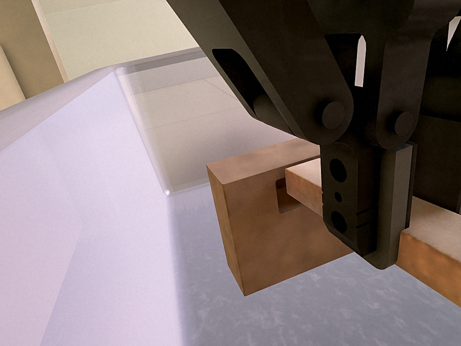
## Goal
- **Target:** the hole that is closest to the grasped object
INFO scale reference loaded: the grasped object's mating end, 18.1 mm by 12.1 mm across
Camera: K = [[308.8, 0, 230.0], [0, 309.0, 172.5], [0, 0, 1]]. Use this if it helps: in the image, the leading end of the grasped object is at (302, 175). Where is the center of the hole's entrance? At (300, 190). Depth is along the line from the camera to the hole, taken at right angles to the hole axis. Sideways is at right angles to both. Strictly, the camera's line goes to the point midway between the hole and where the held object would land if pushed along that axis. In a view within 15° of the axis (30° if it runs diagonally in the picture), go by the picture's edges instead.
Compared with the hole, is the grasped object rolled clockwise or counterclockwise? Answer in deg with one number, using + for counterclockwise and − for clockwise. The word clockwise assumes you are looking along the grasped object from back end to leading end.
-2
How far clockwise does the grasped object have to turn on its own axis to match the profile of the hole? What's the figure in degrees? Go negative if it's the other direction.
-2
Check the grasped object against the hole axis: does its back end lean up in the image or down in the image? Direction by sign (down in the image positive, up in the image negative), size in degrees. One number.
-3
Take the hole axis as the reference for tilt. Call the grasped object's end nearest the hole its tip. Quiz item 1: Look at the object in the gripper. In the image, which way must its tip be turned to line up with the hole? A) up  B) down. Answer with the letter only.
A
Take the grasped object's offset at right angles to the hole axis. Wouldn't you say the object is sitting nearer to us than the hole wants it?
Yes
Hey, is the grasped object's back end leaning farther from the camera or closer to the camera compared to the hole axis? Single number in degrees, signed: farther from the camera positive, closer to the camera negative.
+1
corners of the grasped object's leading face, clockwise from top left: (284, 168), (319, 157), (320, 181), (286, 193)
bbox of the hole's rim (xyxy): [275, 165, 323, 214]
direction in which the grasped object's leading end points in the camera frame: [-0.38, -0.31, 0.87]
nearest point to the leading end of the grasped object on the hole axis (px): (302, 191)
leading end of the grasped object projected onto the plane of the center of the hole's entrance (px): (300, 173)
